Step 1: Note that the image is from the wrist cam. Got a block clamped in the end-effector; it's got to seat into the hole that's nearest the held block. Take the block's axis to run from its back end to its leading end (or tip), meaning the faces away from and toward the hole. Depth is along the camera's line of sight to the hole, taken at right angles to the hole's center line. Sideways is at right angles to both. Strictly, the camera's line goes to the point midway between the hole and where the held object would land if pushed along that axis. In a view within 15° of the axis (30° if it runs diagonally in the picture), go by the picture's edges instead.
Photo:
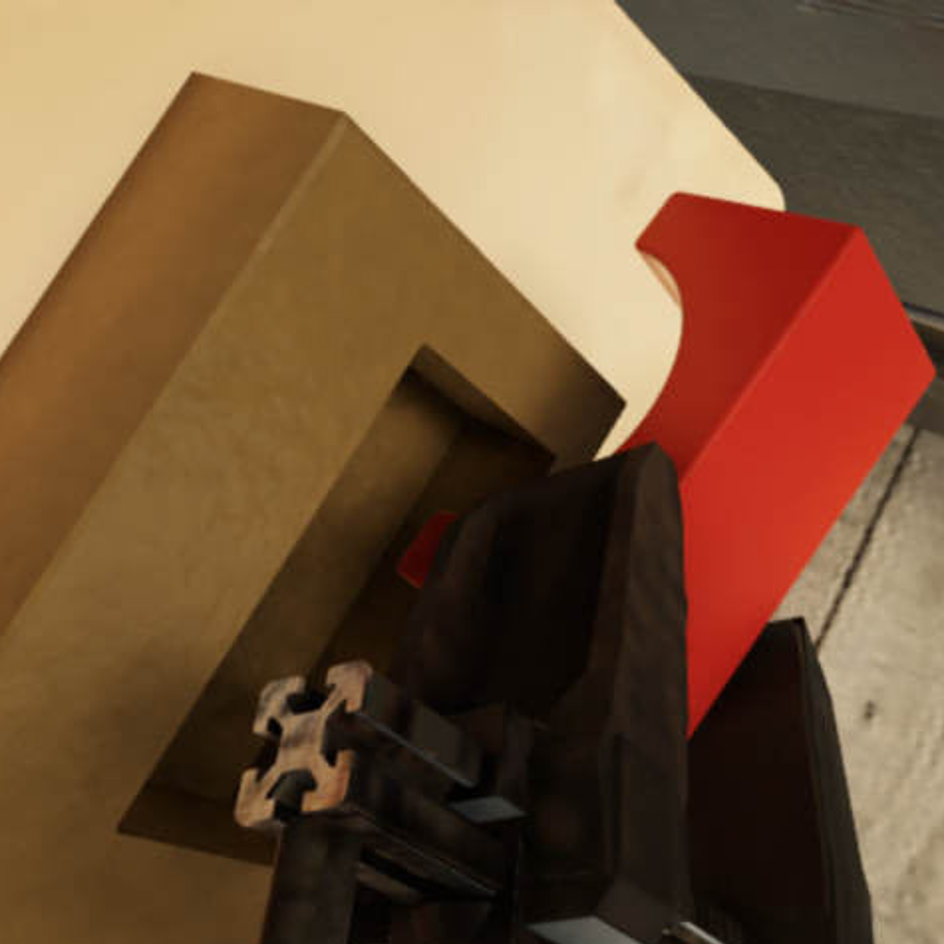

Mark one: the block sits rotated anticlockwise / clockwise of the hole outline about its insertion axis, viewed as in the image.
clockwise
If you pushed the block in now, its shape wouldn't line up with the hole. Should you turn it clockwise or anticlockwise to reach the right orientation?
Turn it anticlockwise.
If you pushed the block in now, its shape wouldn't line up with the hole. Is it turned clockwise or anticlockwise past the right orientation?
It's turned clockwise past it.
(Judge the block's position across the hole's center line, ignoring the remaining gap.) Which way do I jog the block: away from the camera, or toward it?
toward
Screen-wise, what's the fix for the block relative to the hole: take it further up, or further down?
Take it further down on the screen.
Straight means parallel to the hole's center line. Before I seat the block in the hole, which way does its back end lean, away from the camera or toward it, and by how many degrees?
Toward the camera, by 7 degrees.
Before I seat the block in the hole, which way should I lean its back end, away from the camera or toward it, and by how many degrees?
Away from the camera, by 7 degrees.
